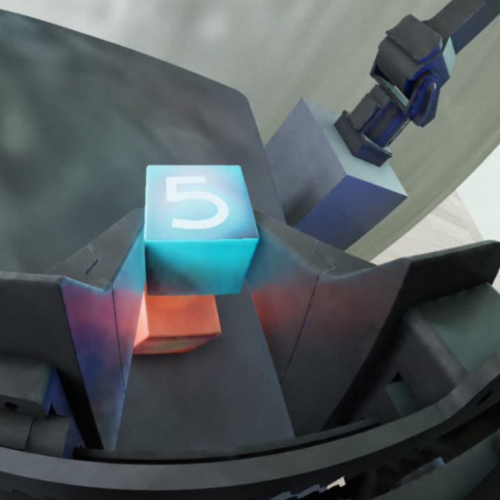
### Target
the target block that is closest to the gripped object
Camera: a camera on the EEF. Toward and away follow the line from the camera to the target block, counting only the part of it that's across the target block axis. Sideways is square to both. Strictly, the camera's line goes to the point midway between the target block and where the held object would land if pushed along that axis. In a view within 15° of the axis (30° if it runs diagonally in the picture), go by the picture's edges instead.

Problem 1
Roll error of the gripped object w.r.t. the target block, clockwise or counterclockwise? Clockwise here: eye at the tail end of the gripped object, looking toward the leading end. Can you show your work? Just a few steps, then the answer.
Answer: Across its leading end, its midline runs from (147, 258) to (233, 257)
Matched to the target block, that would run from (147, 263) to (231, 252)
So it's rolled about 8° clockwise
Answer: clockwise

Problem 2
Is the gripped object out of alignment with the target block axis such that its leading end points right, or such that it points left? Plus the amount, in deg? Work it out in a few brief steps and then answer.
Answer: Leading end at (190, 258)
20 mm back along its center line: (195, 221)
If it were straight, that would be at (219, 227)
The difference has a component of 21.0 px left
At about 3.27 px/mm, that's 21.0 / 3.27 = 6.4 mm
Its tail end leans asin(6.4 / 20) = 19° that way, so its leading end points right
Answer: right, 19°

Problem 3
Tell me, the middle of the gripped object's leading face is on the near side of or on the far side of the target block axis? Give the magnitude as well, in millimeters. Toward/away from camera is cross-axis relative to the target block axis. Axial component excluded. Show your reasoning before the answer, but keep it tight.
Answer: Leading end at (190, 258), target block at (181, 298)
Gap along the axis ≈ 16.3 mm
Pushed straight on, it lands at (172, 278)
Its miss has a component of 7.6 px to the far side
Scale that way ≈ 2.17 px/mm
Offset = 7.6 / 2.17 = 3.5 mm
Answer: far side, 3.5 mm

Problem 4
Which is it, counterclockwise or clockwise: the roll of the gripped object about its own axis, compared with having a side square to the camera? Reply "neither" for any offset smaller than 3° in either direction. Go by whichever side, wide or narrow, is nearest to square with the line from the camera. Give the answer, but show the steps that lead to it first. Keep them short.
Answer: Across its leading end, its midline runs from (147, 258) to (233, 257)
Square to the camera, that would run from (148, 252) to (233, 263)
So it's rolled about 10° counterclockwise
Answer: counterclockwise

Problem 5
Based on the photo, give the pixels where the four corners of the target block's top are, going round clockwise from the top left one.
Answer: (139, 260), (208, 265), (223, 334), (147, 337)
